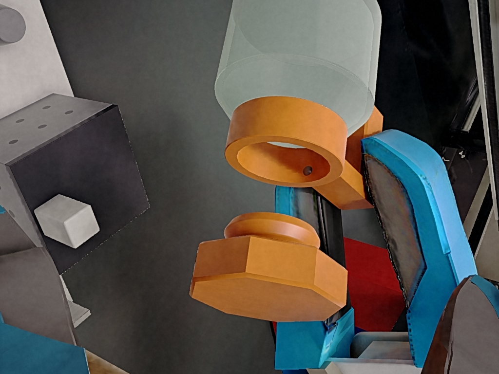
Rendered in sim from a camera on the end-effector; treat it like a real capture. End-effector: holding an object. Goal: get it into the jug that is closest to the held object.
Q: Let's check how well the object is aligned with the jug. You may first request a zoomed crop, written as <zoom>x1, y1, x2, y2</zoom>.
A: <zoom>110, 70, 370, 330</zoom>
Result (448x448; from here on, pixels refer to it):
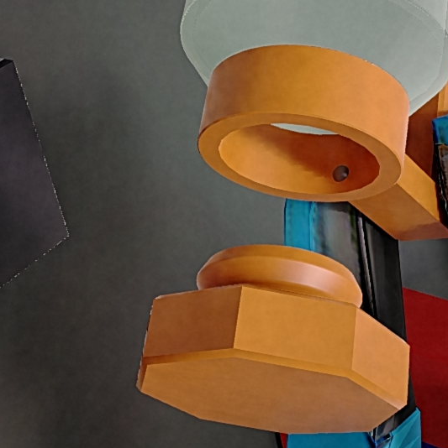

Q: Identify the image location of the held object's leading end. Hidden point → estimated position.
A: [280, 276]

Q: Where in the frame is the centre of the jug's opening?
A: [298, 161]

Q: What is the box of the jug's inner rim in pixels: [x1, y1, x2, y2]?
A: [219, 123, 379, 194]

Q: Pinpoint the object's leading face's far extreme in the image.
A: [276, 304]

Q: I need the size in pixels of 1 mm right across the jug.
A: 5.2

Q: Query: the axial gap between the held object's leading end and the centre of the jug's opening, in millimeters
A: 24.3

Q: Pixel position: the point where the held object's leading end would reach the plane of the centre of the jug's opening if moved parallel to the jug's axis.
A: [299, 157]

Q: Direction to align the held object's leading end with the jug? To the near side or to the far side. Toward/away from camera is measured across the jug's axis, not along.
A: far side

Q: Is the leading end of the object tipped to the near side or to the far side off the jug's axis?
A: far side
